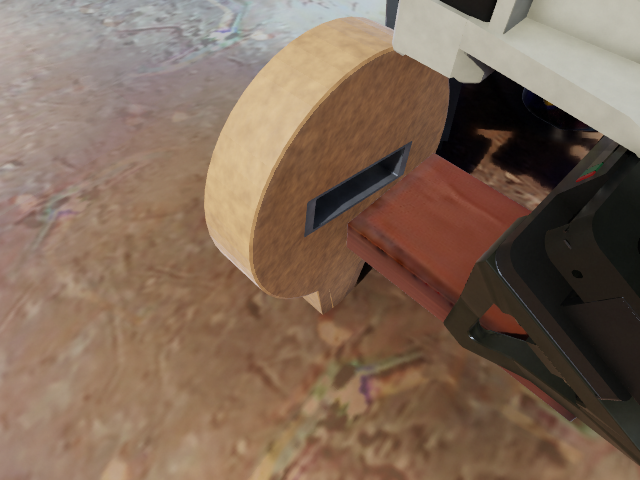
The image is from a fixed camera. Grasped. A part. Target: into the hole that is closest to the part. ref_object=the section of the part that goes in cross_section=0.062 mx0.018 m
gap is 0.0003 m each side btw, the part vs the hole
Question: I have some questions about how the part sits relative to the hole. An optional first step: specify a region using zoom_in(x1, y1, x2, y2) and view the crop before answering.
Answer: zoom_in(220, 30, 510, 320)
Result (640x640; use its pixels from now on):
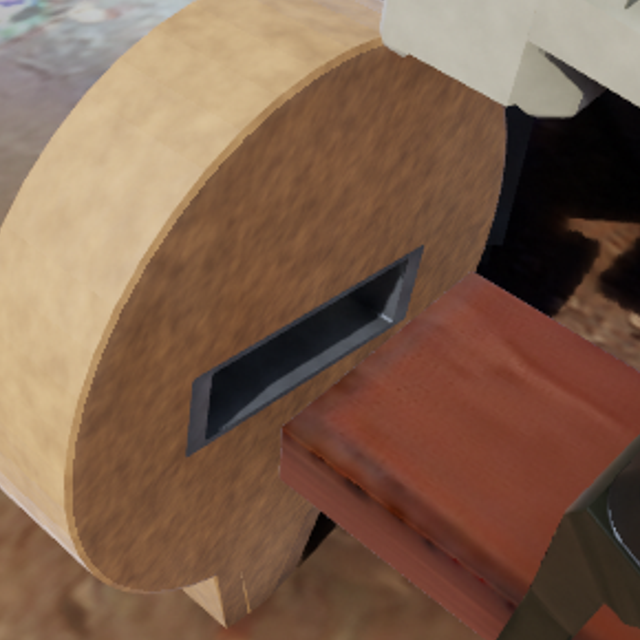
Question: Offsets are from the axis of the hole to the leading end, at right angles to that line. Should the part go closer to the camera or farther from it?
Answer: Closer
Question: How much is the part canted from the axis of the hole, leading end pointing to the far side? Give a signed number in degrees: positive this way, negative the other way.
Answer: -1
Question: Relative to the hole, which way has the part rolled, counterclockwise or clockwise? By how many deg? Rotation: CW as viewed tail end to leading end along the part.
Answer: 10° counterclockwise
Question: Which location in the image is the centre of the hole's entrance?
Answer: (311,345)
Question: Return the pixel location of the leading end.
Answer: (377,371)
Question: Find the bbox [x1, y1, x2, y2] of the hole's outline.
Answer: [204, 257, 409, 441]
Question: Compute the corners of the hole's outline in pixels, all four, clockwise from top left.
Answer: (212,374), (409,257), (392,322), (204,441)
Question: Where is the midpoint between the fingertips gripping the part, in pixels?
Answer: (618,550)
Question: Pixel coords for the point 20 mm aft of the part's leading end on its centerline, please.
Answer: (450,422)
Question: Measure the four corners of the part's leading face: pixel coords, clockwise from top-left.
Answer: (279,426), (472,268), (459,325), (278,479)
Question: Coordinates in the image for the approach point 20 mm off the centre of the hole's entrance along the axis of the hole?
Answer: (381,394)
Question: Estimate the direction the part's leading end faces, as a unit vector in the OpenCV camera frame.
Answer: [-0.70, -0.56, 0.43]
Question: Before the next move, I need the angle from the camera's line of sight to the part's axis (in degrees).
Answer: 68
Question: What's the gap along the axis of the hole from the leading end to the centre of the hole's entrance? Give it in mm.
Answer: 13.6 mm
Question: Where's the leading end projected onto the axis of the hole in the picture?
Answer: (358,378)
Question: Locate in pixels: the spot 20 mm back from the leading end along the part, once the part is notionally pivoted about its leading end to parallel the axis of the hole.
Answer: (450,421)
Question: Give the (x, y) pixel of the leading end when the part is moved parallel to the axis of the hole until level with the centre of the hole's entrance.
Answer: (330,339)
